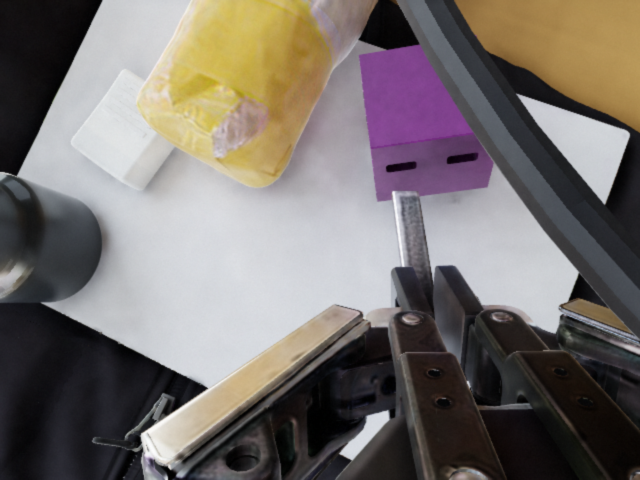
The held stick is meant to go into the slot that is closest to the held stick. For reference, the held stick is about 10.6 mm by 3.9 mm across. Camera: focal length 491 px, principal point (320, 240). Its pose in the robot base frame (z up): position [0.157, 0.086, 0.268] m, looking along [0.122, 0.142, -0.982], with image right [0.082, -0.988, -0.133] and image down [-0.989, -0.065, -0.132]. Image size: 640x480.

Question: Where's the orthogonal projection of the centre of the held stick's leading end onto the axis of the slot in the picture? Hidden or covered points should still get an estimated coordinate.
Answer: (404, 189)

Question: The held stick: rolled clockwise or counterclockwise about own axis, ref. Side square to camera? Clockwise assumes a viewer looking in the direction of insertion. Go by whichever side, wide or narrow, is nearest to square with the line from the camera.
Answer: Clockwise

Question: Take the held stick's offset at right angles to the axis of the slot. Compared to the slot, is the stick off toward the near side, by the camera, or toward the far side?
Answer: Toward the far side, 2.1 mm.

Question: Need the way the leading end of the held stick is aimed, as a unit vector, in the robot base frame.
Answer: [0.93, 0.16, -0.32]

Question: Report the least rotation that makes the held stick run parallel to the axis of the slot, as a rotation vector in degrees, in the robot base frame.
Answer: [0, 0, 1]

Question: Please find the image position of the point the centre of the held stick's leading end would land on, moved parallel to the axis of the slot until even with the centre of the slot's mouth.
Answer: (401, 170)

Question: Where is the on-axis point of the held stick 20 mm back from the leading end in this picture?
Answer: (411, 237)

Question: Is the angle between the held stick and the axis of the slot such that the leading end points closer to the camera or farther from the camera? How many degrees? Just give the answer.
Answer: 0.0°

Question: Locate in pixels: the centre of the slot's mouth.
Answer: (401, 167)

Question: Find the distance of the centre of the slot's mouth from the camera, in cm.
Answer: 20.1 cm

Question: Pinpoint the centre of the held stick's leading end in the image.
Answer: (404, 192)

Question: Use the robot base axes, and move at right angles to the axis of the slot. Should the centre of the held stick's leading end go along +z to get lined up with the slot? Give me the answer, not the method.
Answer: Yes

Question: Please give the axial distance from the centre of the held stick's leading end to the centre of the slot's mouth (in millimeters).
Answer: 10.7

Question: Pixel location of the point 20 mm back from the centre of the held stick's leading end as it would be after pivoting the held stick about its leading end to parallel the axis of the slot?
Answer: (411, 237)

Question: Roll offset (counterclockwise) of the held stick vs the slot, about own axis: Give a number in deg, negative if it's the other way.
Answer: -12.6

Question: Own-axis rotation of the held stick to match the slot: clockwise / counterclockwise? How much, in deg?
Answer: 12.6° counterclockwise
